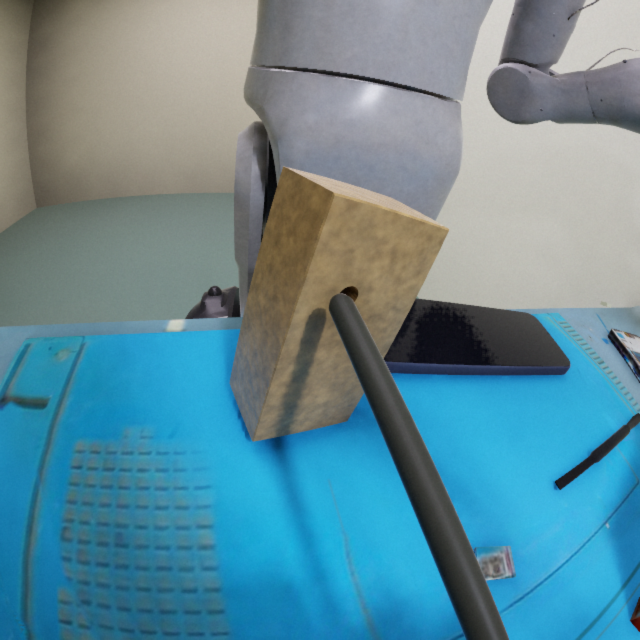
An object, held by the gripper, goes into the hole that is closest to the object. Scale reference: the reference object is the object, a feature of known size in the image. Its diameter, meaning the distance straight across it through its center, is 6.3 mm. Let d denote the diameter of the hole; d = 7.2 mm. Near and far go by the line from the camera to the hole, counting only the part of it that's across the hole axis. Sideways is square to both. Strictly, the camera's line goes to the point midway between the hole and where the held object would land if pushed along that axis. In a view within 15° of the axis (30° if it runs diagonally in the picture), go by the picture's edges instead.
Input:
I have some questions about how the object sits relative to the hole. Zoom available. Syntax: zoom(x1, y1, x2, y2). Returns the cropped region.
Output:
zoom(260, 190, 460, 390)
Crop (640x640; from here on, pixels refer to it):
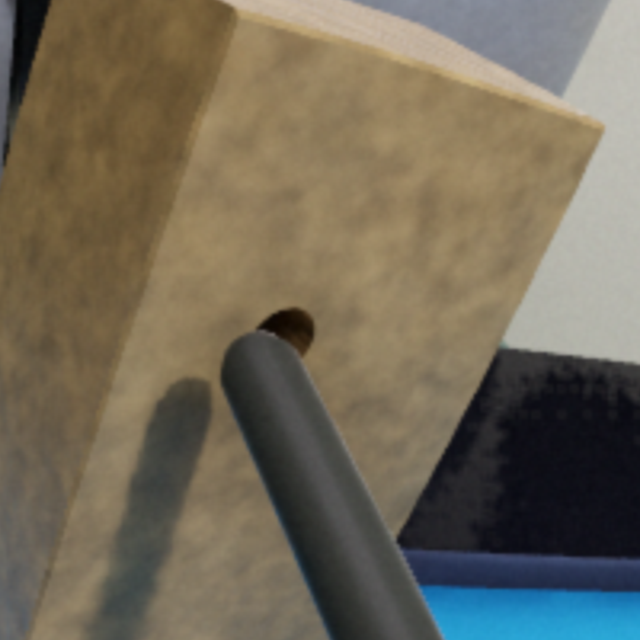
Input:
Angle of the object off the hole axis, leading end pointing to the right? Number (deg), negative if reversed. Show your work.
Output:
Leading end at (247, 346)
20 mm back along its center line: (343, 546)
If it were straight, that would be at (397, 512)
The difference has a component of 63.3 px to the left
At about 15.36 px/mm, that's 63.3 / 15.36 = 4.1 mm
Its tail end leans asin(4.1 / 20) = 12° that way, so its leading end points to the right
Answer: 12
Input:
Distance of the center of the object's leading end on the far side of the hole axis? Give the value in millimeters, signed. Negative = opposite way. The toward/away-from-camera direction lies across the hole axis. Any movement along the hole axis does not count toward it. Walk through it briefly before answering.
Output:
Leading end at (247, 346), hole at (280, 342)
Gap along the axis ≈ 7.0 mm
Pushed straight in, it lands at (206, 300)
Its miss has a component of 81.8 px nearer to the camera
Scale that way ≈ 8.14 px/mm
Offset = 81.8 / 8.14 = 10.0 mm
Answer: -10.0
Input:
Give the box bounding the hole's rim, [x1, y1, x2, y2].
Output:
[245, 308, 315, 375]
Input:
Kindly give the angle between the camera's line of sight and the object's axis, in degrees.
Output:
46°
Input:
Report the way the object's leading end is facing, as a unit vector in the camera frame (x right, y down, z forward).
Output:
[-0.27, -0.70, 0.66]
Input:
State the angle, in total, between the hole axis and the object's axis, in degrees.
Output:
12°
